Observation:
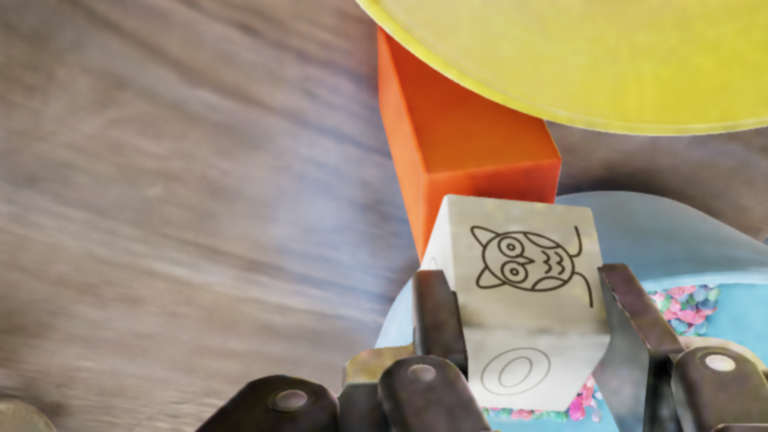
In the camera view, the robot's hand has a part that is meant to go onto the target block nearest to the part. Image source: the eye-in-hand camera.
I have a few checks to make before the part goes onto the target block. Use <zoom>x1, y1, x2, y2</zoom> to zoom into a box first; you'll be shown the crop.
<zoom>350, 80, 650, 380</zoom>
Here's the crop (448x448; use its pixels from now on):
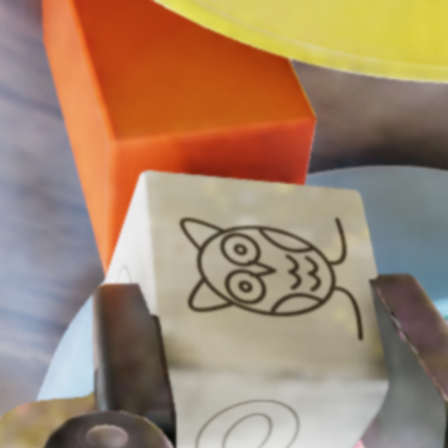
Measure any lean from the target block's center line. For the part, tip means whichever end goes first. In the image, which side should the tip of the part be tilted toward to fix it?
Left
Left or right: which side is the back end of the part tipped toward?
Left
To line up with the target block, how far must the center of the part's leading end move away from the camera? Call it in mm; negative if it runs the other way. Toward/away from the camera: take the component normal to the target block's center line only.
-0.8
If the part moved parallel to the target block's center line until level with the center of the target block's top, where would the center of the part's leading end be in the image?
x=209, y=210
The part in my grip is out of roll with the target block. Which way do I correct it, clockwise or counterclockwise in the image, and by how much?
Counterclockwise, by 9°.
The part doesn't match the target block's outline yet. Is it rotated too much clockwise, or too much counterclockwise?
It's rotated too much clockwise.
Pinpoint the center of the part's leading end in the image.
x=222, y=245
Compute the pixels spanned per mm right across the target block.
7.1
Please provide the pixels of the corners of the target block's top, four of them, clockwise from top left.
x=110, y=142, x=320, y=117, x=294, y=262, x=106, y=287
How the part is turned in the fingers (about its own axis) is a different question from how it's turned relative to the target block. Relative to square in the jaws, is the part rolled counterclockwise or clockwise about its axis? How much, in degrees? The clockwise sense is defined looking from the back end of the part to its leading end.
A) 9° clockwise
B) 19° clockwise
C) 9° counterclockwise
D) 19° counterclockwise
A
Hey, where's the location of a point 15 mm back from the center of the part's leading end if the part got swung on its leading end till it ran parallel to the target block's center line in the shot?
x=252, y=328
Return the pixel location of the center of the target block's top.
x=208, y=206
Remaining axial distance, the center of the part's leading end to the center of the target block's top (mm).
7.1 mm
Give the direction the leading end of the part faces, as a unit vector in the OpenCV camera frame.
[-0.02, -0.78, 0.63]
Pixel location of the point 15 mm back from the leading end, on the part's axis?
x=234, y=337
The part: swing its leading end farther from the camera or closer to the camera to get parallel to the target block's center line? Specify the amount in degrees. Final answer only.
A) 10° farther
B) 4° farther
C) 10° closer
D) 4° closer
B
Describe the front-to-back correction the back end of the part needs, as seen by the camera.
Leaning toward the camera
